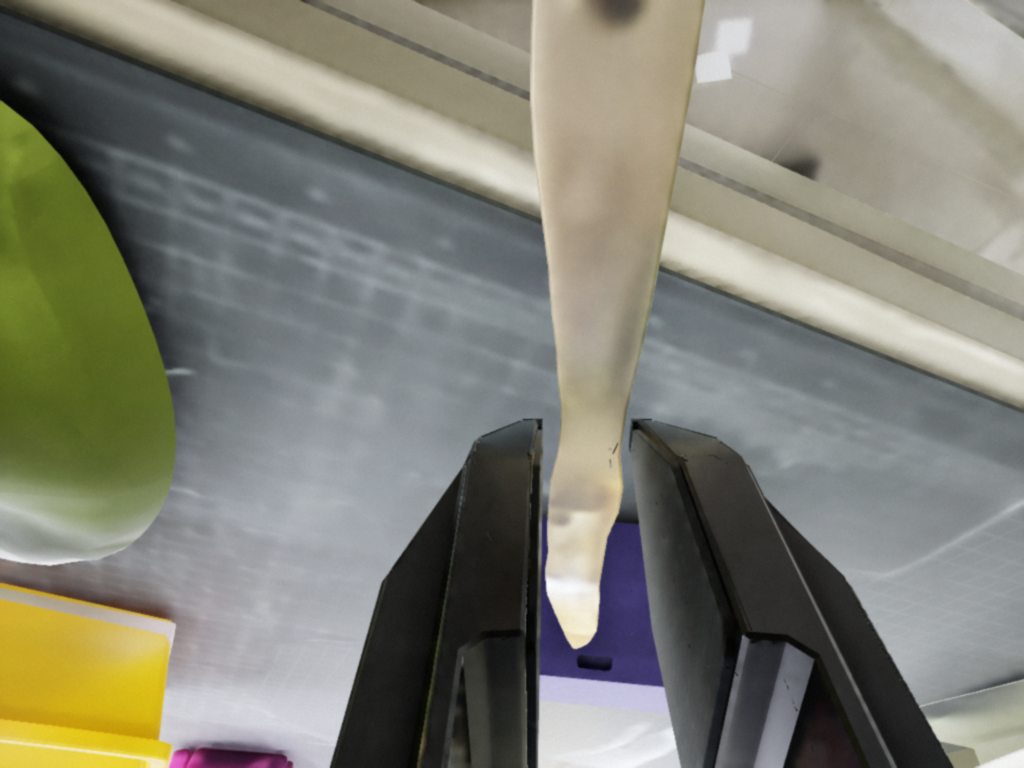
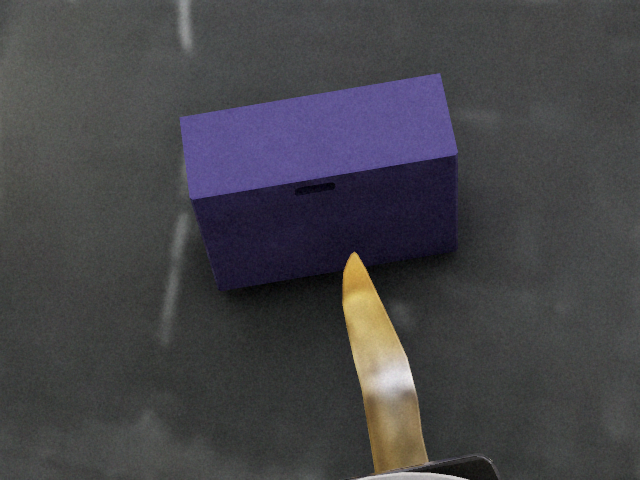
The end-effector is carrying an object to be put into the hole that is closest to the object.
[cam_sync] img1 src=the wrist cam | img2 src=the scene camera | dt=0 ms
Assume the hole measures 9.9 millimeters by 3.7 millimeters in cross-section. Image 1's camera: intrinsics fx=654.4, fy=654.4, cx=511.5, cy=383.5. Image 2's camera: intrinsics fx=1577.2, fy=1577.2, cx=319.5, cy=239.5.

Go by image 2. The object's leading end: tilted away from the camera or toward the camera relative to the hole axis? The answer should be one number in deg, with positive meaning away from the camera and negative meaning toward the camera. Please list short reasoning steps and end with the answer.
Leading end at [352, 251]
30 mm back along its center line: [376, 371]
If it were straight, that would be at [374, 371]
The difference has a component of 0.8 px away from the camera
At about 1.79 px/mm, that's 0.8 / 1.79 = 0.4 mm
Its tail end leans asin(0.4 / 30) = 1° that way, so its leading end points toward the camera
Answer: -1
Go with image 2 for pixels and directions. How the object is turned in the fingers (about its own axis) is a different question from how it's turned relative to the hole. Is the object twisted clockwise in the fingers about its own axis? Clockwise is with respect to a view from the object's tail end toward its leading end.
yes
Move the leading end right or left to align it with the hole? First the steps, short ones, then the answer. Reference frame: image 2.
Leading end at [352, 251], hole at [314, 188]
Gap along the axis ≈ 19.9 mm
Pushed straight in, it lands at [339, 177]
Its miss has a component of 25.9 px right
Scale that way ≈ 4.26 px/mm
Offset = 25.9 / 4.26 = 6.1 mm
Answer: left
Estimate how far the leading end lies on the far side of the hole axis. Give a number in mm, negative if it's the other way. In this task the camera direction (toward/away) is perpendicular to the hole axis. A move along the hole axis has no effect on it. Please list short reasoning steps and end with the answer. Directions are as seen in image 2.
Image 2: leading end at [352, 251], hole at [314, 188]
Image 1: leading end at [575, 647], hole at [594, 663]
Let g be the gap along the axis, d the offset away from image 2's camera, and s the offset to the right in image 2
s ≈ 6.1 mm
In image 2 it looks 15.5 mm out along the axis: 0.87 g + 0.5 d = 15.5
In image 1 it looks 2.2 mm out along the axis: 0.33 g + 0.93 d - 0.18 s = 2.2
Solving: g = 19.8 mm, d = -3.5 mm
Answer: -3.5
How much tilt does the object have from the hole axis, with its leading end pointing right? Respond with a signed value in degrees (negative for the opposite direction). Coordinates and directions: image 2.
-1
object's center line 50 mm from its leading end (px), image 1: [583, 551]
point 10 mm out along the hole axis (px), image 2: [321, 225]
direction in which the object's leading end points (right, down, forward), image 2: [-0.17, -0.87, 0.46]
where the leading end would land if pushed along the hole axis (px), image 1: [572, 674]
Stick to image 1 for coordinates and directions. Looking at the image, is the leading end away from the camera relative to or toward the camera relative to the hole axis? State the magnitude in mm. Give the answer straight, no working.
toward, 4.3 mm
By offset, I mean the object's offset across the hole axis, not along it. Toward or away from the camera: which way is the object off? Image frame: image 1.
Toward the camera
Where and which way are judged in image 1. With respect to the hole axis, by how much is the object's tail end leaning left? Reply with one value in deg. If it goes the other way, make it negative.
1
